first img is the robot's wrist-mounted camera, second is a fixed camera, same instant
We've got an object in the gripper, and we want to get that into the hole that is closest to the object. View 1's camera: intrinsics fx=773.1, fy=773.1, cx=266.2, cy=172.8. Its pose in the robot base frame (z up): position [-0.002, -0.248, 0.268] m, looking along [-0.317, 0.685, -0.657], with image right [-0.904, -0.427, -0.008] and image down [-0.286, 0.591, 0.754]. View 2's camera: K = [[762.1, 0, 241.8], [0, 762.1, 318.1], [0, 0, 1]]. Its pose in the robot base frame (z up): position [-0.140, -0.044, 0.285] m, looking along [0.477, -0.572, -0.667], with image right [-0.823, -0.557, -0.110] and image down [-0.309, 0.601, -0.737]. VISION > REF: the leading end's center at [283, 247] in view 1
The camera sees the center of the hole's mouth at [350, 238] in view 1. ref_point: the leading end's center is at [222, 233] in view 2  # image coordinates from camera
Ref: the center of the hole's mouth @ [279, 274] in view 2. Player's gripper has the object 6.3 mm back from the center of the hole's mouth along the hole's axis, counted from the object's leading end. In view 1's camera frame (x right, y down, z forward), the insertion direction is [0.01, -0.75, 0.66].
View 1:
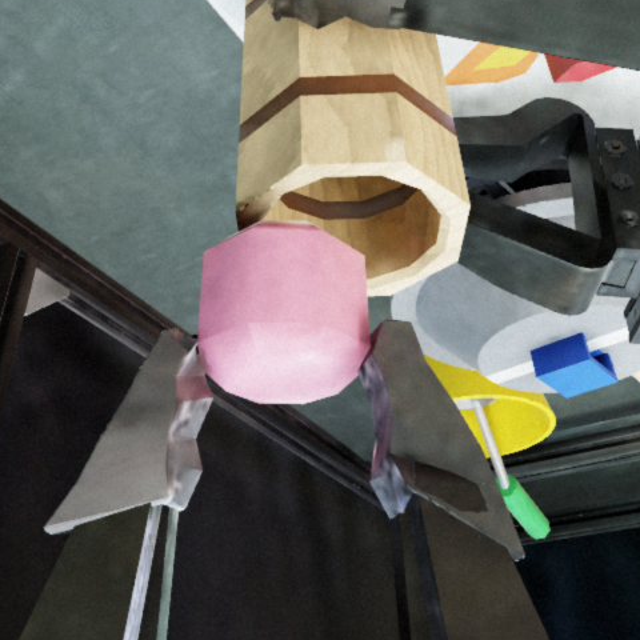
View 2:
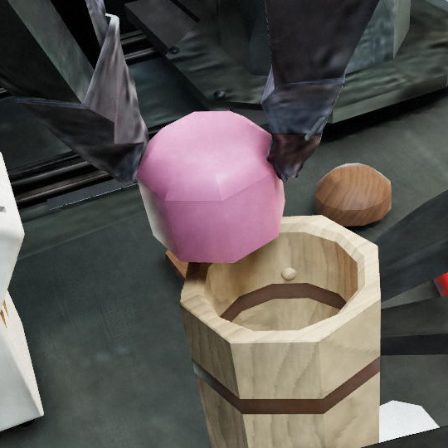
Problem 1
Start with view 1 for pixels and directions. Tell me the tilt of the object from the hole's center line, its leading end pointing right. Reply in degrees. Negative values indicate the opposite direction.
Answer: 1
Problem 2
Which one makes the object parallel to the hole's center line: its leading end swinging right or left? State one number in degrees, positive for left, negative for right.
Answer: 1
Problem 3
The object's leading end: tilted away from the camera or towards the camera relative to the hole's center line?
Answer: towards
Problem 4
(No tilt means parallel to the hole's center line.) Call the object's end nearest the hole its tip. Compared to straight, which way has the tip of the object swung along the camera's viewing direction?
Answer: Toward the camera
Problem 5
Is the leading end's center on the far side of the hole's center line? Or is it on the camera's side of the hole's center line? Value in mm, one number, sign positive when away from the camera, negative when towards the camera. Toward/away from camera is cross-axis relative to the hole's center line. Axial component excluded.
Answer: -6.9
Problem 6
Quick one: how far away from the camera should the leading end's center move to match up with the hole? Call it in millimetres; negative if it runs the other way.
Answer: 6.9
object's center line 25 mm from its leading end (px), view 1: [282, 384]
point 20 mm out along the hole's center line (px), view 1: [357, 333]
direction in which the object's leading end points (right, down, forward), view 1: [0.02, -0.82, 0.58]
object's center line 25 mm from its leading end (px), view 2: [203, 137]
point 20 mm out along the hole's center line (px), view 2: [271, 195]
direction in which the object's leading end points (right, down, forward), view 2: [0.13, 0.66, 0.74]
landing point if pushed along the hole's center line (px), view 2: [226, 256]
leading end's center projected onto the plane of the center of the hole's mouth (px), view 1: [282, 218]
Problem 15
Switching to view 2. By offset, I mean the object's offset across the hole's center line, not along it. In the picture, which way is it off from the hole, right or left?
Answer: left
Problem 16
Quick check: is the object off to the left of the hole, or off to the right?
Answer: It's off to the left.
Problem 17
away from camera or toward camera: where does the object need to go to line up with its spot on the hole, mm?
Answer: toward camera, 8.6 mm
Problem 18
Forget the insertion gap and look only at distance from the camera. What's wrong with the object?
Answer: Too far from the camera.
